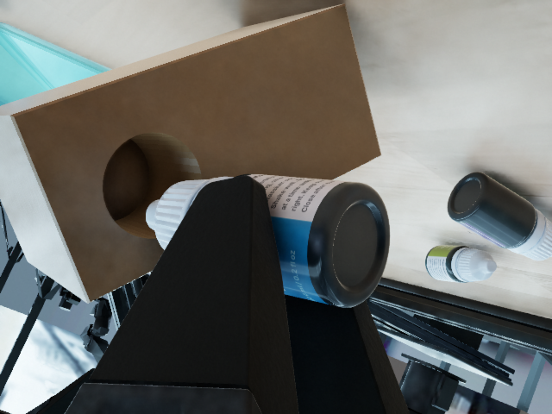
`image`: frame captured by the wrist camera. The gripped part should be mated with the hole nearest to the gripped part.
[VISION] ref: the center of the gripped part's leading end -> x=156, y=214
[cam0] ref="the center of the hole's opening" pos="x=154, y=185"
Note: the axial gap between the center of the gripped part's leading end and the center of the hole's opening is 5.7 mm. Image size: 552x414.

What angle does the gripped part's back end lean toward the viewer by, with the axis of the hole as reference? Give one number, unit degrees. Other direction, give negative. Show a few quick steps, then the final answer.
If it were straight, the gripped part would be seen about 25° from end-on
It's seen about 40° from end-on
Its back end leans 40 - 25 = 15° away from the viewer, so its leading end points toward the viewer
Answer: -15

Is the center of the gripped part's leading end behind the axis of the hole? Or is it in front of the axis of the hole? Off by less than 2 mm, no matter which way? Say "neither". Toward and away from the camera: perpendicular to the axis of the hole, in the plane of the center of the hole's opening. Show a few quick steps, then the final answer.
Leading end at x=156, y=214, hole at x=154, y=185
Gap along the axis ≈ 5.7 mm
Pushed straight in, it lands at x=144, y=211
Its miss has a component of 3.8 px toward the viewer
Scale that way ≈ 4.62 px/mm
Offset = 3.8 / 4.62 = 0.8 mm
Answer: neither

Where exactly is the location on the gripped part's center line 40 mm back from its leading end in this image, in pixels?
x=322, y=240

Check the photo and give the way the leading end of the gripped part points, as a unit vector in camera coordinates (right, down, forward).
[-0.76, -0.09, 0.64]

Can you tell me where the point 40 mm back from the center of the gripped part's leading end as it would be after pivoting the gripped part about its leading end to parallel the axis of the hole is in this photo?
x=270, y=246

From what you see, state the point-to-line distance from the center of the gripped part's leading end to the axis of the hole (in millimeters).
5.6 mm
